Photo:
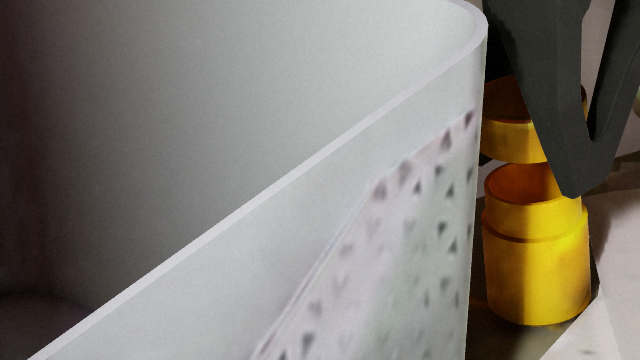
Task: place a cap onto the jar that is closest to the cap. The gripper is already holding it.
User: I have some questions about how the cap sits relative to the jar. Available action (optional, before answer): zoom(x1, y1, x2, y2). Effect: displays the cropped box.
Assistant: zoom(430, 90, 630, 290)
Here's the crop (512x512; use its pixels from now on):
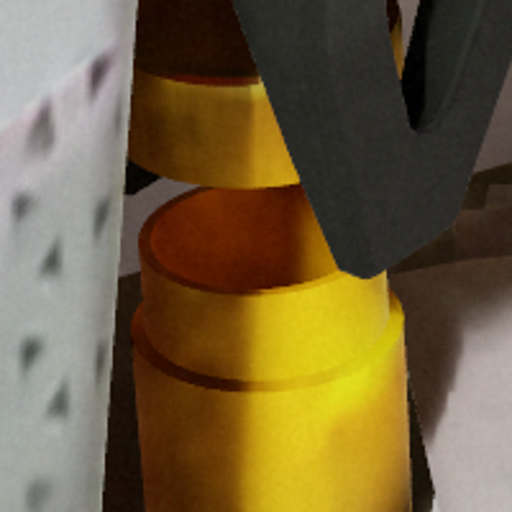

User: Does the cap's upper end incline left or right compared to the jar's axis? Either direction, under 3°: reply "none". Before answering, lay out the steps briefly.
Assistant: Bottom at (258, 117)
10 mm back along its center line: (251, 25)
If it were straight, that would be at (253, 25)
The difference has a component of 1.3 px left
At about 10.48 px/mm, that's 1.3 / 10.48 = 0.1 mm
Its upper end leans asin(0.1 / 10) = 1° that way, so its bottom points right
Answer: none

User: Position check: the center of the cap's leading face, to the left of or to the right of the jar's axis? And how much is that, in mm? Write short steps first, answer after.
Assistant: Bottom at (258, 117), jar at (260, 234)
Gap along the axis ≈ 15.2 mm
Pushed straight on, it lands at (267, 252)
Its miss has a component of 5.7 px right
Scale that way ≈ 10.13 px/mm
Offset = 5.7 / 10.13 = 0.6 mm
Answer: 0.6 mm right

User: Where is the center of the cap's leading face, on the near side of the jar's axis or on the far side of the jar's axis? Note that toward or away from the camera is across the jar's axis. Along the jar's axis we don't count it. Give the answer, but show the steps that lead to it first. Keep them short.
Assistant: Bottom at (258, 117), jar at (260, 234)
Gap along the axis ≈ 15.2 mm
Pushed straight on, it lands at (267, 252)
Its miss has a component of 18.3 px to the near side
Scale that way ≈ 4.94 px/mm
Offset = 18.3 / 4.94 = 3.7 mm
Answer: Near side

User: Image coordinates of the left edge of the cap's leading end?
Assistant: (112, 128)

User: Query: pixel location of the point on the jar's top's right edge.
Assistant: (385, 226)

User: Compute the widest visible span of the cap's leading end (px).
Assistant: 295

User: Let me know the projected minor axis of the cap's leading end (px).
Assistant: 136

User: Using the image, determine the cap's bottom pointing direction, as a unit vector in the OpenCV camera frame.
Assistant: [0.13, 0.87, 0.48]
